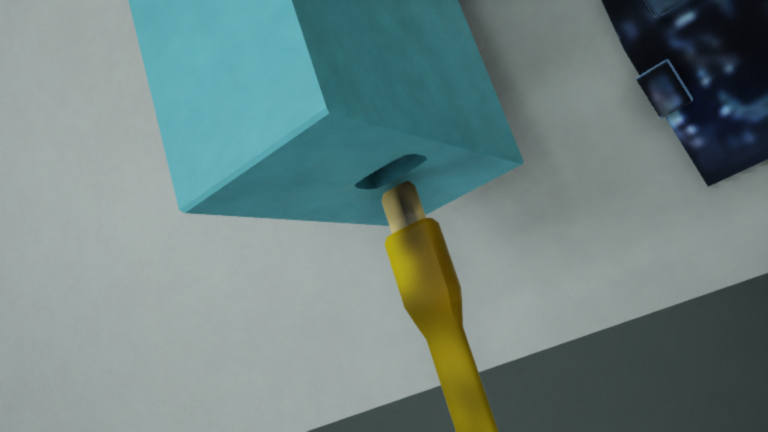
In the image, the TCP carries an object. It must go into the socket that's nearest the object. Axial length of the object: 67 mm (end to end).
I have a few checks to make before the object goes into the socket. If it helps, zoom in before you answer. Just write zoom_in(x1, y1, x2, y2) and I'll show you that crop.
zoom_in(230, 30, 560, 360)
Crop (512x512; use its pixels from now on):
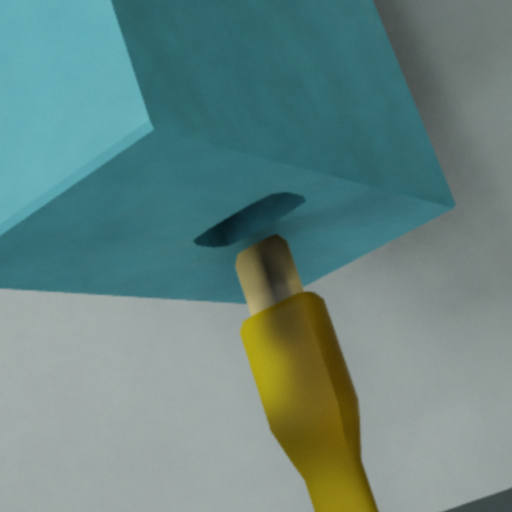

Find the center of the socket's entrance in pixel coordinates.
x=249, y=221

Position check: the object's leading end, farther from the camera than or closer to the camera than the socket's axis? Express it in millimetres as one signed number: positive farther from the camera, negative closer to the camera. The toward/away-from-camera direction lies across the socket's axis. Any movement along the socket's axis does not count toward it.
4.8

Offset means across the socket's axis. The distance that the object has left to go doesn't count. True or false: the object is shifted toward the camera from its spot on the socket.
False

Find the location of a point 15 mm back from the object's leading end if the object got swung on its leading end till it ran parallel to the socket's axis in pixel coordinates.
x=305, y=382

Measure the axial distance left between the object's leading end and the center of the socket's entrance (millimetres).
1.2

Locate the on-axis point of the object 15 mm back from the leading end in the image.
x=303, y=382

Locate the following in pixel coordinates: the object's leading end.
x=258, y=245

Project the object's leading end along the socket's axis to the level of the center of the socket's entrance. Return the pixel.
x=254, y=235

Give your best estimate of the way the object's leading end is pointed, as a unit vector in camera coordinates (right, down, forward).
[-0.29, -0.91, 0.28]

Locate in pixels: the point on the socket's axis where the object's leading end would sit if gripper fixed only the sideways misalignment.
x=252, y=231

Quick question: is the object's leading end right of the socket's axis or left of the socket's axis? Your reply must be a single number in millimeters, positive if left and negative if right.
0.0

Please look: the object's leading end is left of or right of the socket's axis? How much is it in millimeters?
0.0 mm
